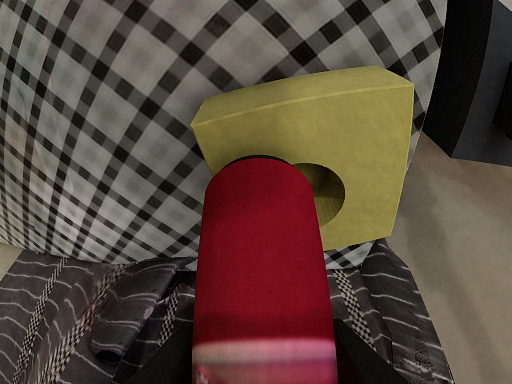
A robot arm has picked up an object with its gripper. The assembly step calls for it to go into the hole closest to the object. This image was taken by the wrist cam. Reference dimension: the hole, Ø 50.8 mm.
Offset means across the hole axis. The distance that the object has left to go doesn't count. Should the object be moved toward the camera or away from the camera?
away from the camera

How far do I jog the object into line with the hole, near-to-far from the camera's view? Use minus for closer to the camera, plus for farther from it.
+13.2 mm

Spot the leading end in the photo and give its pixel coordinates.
(258, 192)

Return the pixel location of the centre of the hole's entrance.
(299, 203)

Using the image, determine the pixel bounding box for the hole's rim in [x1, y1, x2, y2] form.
[251, 163, 345, 233]

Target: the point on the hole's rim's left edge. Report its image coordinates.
(251, 209)

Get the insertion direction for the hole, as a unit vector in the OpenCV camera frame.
[-0.01, -0.65, 0.76]

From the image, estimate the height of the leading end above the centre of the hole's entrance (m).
0.0026 m

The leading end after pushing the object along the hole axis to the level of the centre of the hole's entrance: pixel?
(258, 188)
